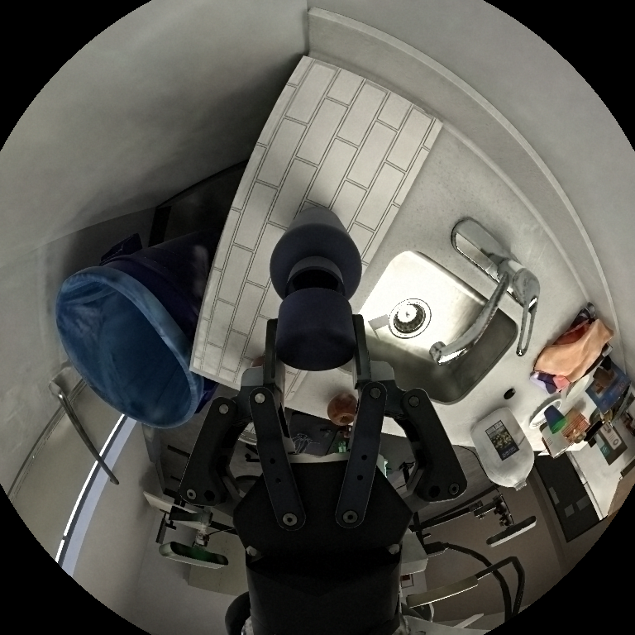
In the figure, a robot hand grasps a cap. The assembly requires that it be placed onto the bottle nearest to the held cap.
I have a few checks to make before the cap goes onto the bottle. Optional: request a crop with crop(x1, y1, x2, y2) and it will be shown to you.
crop(250, 240, 390, 380)
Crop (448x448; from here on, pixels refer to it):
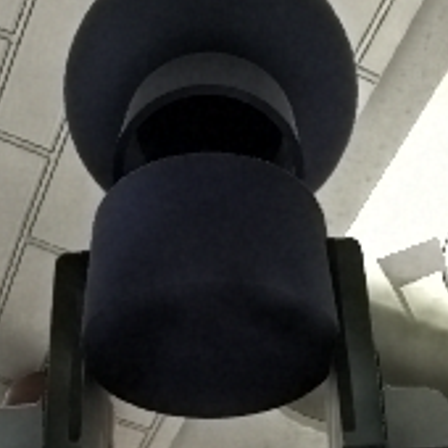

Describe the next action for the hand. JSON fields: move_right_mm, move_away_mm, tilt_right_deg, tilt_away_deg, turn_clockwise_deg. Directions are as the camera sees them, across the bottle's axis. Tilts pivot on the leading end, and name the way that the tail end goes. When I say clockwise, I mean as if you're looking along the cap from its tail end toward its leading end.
{"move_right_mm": -0.4, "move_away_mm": -6.9, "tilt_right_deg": -2, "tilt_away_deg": -20, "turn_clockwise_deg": 0}

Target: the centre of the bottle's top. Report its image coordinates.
[208, 175]

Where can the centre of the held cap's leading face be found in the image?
[209, 233]

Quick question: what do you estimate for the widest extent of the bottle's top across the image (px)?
192

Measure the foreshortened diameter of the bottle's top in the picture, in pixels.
174

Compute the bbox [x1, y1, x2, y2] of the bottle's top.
[112, 84, 303, 257]

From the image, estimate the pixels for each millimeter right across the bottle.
5.3

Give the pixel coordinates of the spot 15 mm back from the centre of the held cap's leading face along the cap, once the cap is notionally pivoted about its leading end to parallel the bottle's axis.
[208, 277]

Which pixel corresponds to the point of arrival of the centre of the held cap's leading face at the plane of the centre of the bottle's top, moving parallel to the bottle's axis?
[209, 208]
